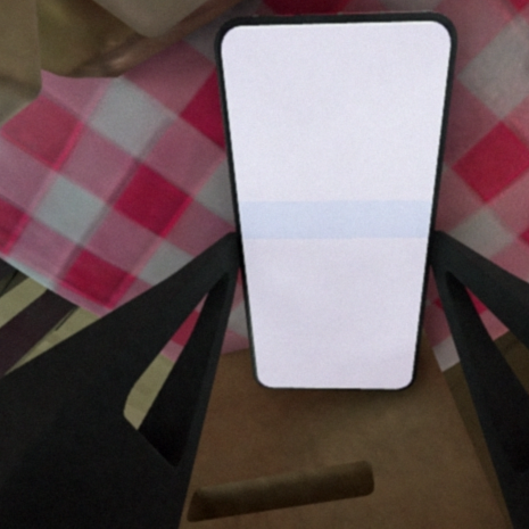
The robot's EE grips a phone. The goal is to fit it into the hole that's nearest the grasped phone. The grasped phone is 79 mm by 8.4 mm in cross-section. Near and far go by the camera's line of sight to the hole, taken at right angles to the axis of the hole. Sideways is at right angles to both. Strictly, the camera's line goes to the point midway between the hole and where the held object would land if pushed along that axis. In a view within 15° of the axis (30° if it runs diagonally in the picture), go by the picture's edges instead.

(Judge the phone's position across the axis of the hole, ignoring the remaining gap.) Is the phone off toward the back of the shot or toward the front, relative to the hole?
Toward the back
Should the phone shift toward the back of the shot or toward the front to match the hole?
Toward the front
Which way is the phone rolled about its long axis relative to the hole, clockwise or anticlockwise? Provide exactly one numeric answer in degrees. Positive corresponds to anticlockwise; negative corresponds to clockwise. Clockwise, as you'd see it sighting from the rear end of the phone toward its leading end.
-1
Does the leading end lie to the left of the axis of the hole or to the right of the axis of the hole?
right
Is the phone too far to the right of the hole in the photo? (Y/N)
Y
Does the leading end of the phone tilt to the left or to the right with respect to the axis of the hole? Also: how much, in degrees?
left, 15°
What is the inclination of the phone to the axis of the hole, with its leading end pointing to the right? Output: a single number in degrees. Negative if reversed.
-15
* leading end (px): (333, 383)
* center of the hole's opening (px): (278, 491)
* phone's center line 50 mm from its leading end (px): (333, 302)
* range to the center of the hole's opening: 17.3 cm
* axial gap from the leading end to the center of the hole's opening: 0.009 m
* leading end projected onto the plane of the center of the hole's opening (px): (338, 394)
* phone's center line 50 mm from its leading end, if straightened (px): (302, 310)
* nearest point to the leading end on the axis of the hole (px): (270, 480)
